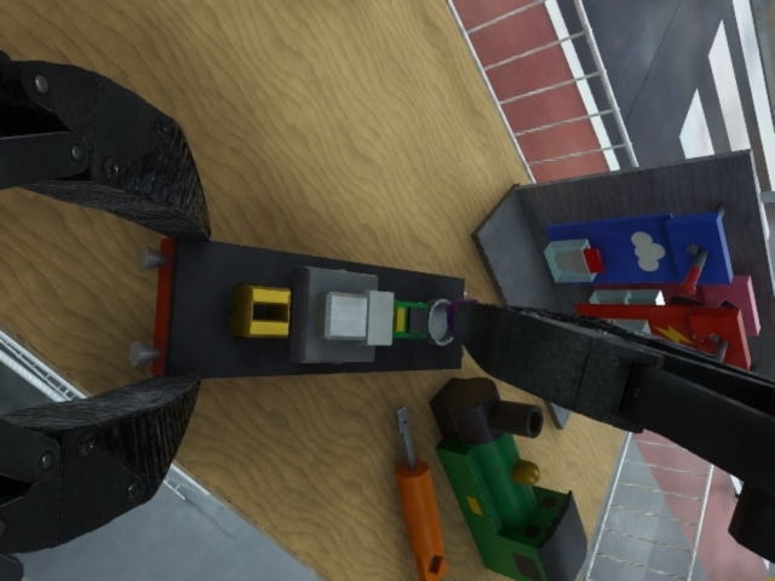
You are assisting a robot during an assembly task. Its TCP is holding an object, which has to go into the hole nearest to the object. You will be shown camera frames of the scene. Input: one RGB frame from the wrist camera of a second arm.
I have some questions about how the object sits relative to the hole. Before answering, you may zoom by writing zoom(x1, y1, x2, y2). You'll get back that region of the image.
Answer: zoom(390, 250, 520, 380)
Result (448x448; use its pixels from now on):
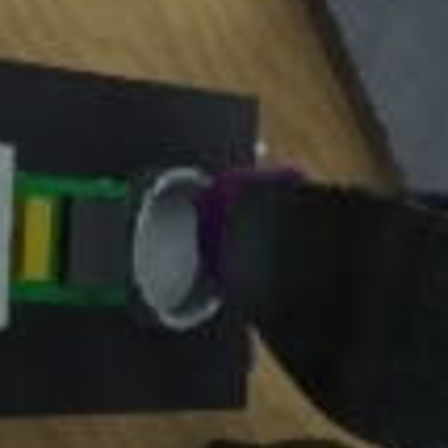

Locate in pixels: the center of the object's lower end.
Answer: (234, 232)

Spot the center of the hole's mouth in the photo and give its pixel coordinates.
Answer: (185, 248)

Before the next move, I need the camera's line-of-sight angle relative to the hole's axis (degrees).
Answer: 51°

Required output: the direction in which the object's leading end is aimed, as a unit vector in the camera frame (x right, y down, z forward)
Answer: [-0.70, 0.02, 0.72]

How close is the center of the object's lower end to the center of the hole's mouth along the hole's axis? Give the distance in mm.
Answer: 6.8 mm

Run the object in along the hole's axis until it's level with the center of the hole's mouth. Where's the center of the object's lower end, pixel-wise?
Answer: (196, 231)

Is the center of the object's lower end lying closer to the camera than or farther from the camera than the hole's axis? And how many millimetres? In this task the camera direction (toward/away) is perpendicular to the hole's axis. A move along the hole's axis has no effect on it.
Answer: Farther, 2.2 mm

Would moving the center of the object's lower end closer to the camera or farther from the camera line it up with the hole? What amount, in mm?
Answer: Closer, 2.2 mm

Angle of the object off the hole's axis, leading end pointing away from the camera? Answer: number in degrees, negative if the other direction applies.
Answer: 1
